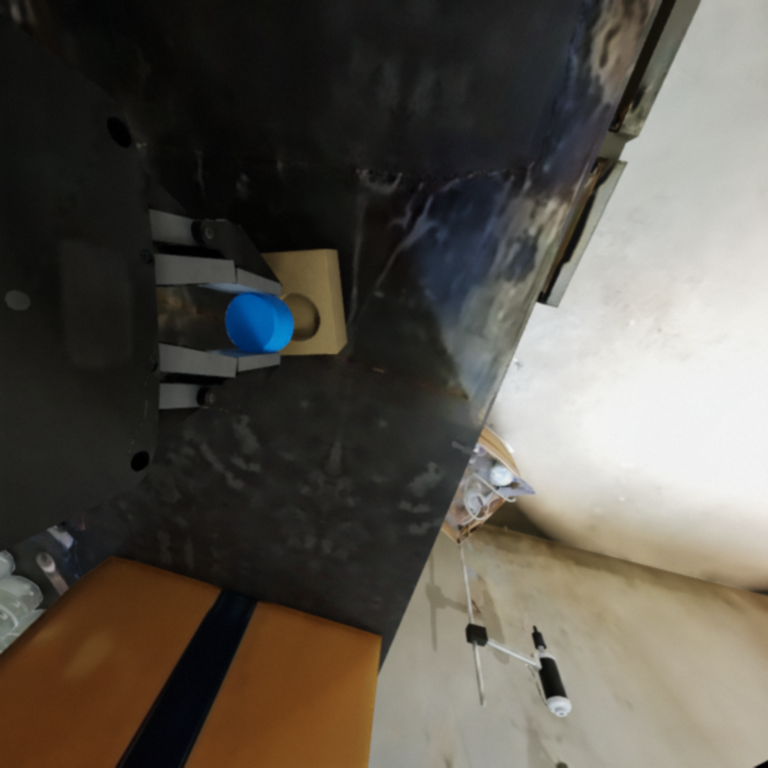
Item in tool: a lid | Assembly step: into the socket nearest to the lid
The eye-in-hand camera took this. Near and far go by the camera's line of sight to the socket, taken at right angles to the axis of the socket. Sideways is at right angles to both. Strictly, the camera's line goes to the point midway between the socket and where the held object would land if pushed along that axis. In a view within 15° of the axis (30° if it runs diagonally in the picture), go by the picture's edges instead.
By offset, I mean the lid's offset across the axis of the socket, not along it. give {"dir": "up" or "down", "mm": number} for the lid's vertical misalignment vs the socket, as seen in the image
{"dir": "up", "mm": 3.4}
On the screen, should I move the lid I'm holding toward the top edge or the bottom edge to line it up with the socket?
bottom
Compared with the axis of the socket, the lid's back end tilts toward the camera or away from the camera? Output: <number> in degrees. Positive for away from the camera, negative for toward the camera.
1
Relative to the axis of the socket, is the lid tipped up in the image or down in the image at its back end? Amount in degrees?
15° up
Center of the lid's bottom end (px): [268, 324]
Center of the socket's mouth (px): [296, 317]
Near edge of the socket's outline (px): [317, 308]
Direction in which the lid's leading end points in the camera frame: [0.22, -0.16, 0.96]
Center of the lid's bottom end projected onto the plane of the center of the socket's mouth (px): [295, 312]
